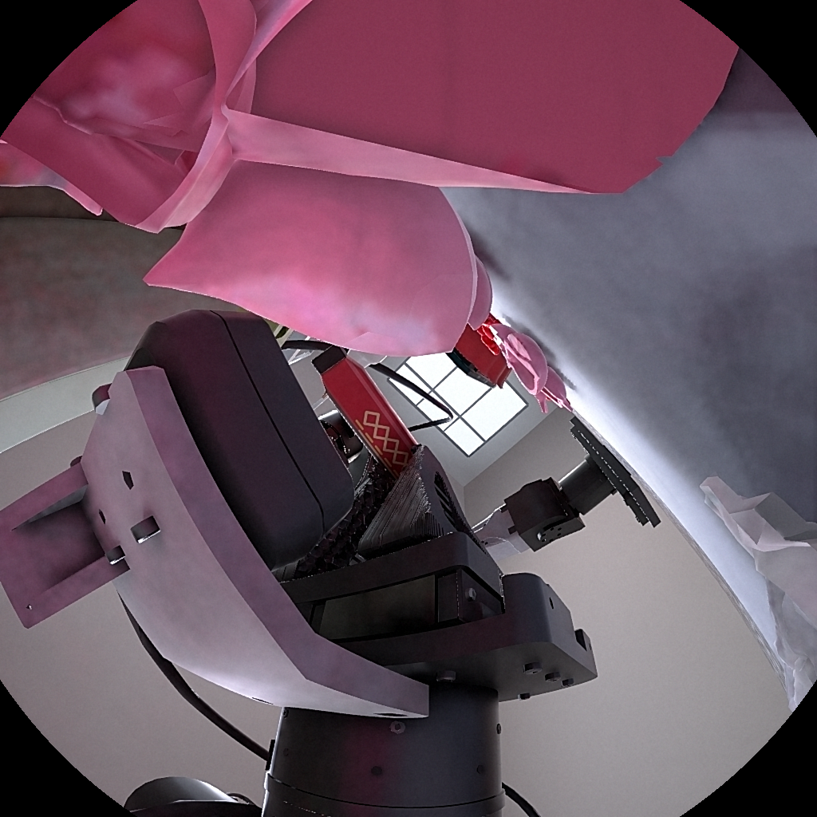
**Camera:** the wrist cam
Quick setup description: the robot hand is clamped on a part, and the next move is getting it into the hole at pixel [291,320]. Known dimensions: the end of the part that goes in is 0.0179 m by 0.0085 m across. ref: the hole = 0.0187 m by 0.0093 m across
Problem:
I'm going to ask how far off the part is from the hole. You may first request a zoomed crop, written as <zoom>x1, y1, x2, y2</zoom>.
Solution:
<zoom>250, 260, 470, 480</zoom>
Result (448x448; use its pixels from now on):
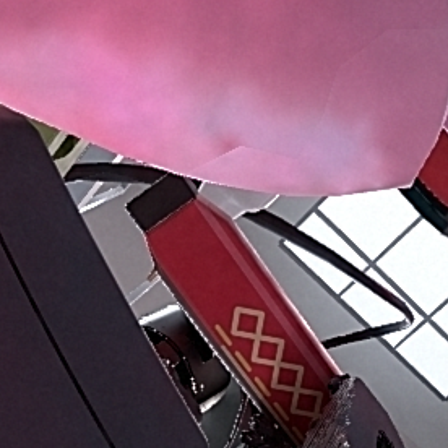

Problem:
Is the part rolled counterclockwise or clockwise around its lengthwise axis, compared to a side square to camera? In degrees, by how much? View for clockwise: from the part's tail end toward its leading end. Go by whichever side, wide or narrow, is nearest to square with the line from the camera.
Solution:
12° counterclockwise

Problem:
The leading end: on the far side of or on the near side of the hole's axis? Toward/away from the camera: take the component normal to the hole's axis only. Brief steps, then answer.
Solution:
Leading end at (151, 184), hole at (85, 122)
Gap along the axis ≈ 16.0 mm
Pushed straight in, it lands at (96, 133)
Its miss has a component of 15.2 px to the far side
Scale that way ≈ 1.23 px/mm
Offset = 15.2 / 1.23 = 12.4 mm
=> Far side

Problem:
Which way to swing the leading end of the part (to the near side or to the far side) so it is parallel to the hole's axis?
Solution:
Far side

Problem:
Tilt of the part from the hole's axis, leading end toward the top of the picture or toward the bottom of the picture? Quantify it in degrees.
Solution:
12° up

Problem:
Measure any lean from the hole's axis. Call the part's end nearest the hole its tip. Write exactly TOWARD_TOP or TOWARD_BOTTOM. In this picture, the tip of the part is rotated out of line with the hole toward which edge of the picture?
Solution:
TOWARD_TOP

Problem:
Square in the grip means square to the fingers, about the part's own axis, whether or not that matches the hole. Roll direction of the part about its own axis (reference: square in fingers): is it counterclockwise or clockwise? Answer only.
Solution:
Clockwise

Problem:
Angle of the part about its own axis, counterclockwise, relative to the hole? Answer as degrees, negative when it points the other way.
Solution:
-10

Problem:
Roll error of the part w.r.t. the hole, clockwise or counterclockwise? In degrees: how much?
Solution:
10° clockwise

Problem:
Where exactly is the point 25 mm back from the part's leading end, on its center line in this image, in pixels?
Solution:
(222, 283)

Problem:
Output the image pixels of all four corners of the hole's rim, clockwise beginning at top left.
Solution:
(105, 85), (124, 83), (68, 155), (46, 163)

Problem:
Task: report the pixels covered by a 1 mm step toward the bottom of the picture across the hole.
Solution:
5.4

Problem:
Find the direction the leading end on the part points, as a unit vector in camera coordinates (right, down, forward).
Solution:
[-0.55, -0.79, -0.27]

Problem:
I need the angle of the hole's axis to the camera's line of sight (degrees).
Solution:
75

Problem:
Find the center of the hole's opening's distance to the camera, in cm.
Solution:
13.2 cm

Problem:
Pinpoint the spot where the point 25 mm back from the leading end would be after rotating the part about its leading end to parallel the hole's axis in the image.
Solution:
(241, 268)
